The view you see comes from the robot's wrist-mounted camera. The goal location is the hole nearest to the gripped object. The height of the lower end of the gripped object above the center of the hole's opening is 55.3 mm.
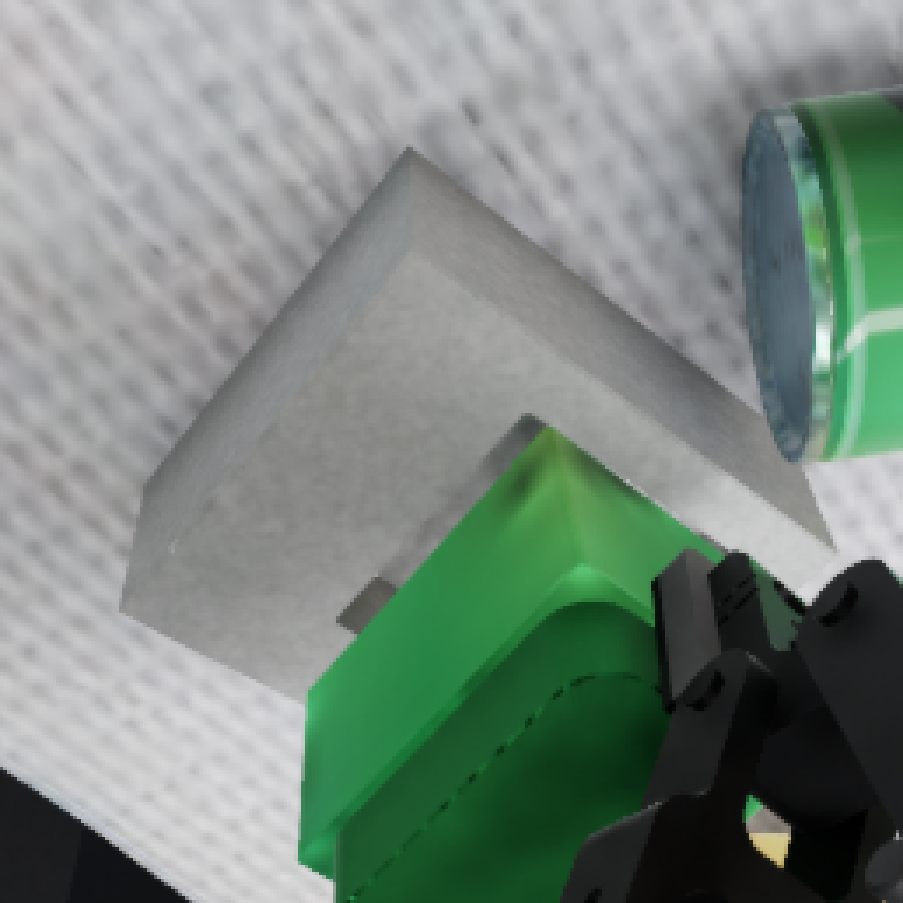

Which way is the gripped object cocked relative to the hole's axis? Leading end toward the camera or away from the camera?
Away
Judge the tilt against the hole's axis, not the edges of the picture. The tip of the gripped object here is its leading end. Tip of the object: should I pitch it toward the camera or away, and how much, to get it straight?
Toward, 6.0°
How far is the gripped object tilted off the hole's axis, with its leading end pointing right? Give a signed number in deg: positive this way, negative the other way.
-1.2
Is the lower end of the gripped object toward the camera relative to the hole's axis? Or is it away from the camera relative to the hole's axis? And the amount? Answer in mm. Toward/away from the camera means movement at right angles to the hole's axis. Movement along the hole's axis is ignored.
Toward, 29.2 mm
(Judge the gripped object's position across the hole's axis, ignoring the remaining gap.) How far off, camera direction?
29.2 mm too close to the camera.
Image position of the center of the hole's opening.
(545, 595)
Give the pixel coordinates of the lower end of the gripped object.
(567, 663)
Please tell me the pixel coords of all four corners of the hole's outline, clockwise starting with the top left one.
(527, 411), (757, 569), (561, 746), (332, 621)
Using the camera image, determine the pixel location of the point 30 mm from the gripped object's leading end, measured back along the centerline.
(590, 778)
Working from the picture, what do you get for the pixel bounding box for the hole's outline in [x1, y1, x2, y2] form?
[332, 411, 757, 746]
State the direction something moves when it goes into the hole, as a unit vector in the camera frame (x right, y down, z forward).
[-0.10, -0.65, 0.75]
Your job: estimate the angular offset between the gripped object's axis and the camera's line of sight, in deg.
35.6°
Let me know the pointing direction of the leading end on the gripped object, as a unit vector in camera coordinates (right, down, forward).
[-0.11, -0.57, 0.82]
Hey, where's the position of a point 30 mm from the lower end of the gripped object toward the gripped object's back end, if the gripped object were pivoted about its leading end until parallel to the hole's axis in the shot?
(588, 794)
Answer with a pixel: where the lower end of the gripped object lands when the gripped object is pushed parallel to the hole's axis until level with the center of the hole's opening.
(536, 478)
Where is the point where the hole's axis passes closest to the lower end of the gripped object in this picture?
(575, 785)
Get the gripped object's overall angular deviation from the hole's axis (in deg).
6.1°
